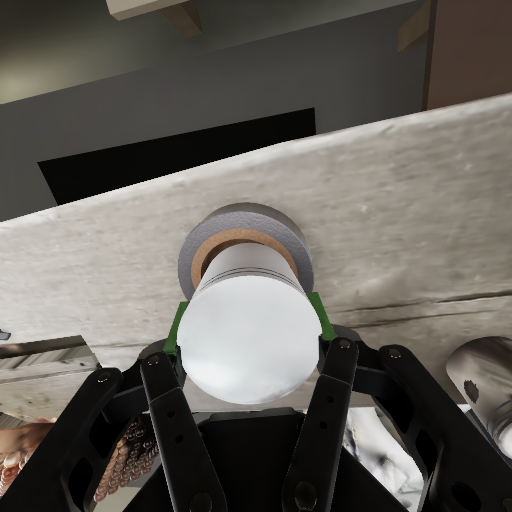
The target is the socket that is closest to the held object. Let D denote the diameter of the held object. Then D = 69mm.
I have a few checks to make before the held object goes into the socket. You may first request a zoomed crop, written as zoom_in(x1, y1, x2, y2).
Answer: zoom_in(110, 170, 400, 460)
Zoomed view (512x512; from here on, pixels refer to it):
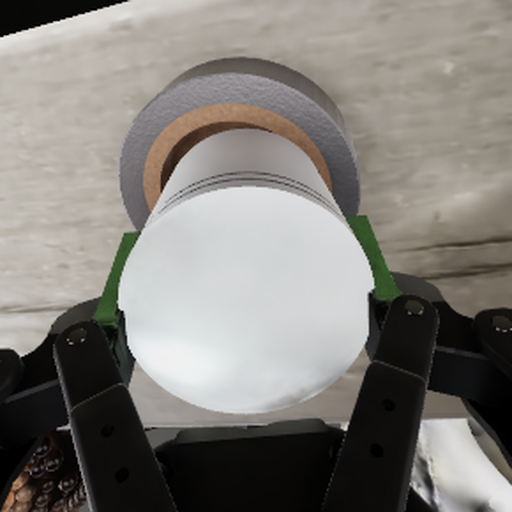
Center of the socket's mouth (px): (235, 193)
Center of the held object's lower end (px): (246, 207)
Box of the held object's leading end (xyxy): [165, 128, 325, 278]
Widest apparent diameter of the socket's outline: 155 px
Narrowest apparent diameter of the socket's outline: 133 px
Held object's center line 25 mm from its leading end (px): (246, 231)
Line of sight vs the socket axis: 31 degrees
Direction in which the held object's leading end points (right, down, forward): [-0.03, -0.25, 0.97]
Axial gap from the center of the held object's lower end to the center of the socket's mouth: 9.9 mm
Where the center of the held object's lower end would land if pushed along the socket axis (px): (248, 195)
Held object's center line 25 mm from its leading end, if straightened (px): (237, 241)
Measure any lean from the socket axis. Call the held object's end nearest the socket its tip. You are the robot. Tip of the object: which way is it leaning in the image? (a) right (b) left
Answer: b
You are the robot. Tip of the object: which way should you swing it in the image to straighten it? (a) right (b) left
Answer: a
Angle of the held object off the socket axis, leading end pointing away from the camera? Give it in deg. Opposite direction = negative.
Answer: 12
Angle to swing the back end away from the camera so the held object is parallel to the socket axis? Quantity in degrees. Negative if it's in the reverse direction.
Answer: 12
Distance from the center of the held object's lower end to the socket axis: 6.0 mm
